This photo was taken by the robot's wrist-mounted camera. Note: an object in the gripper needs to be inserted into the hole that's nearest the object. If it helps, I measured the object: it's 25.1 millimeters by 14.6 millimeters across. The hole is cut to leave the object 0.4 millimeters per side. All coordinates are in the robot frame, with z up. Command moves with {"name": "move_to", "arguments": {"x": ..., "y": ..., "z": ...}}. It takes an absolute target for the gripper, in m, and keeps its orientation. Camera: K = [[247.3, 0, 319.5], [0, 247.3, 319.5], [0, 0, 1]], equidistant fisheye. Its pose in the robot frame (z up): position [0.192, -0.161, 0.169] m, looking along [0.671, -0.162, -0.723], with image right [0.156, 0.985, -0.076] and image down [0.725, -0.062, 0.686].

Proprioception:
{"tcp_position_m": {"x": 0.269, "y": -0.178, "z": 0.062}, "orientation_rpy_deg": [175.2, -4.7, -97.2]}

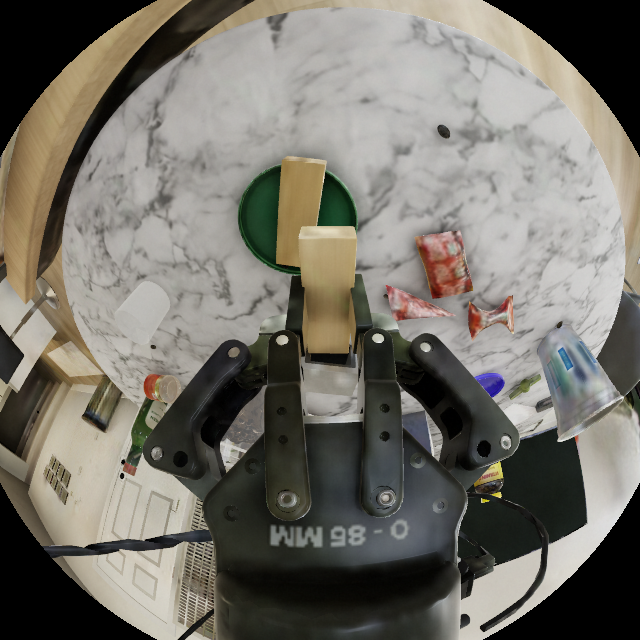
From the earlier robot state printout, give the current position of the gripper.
{"x": 0.269, "y": -0.178, "z": 0.062}
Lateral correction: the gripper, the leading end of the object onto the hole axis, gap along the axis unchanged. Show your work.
Now at {"x": 0.269, "y": -0.178, "z": 0.062}
Move by {"x": 0.001, "y": 0.002, "z": 0.003}
x: 0.269 + 0.001 = 0.270
y: -0.178 + 0.002 = -0.176
z: 0.062 + 0.003 = 0.065
Answer: {"name": "move_to", "arguments": {"x": 0.270, "y": -0.176, "z": 0.065}}
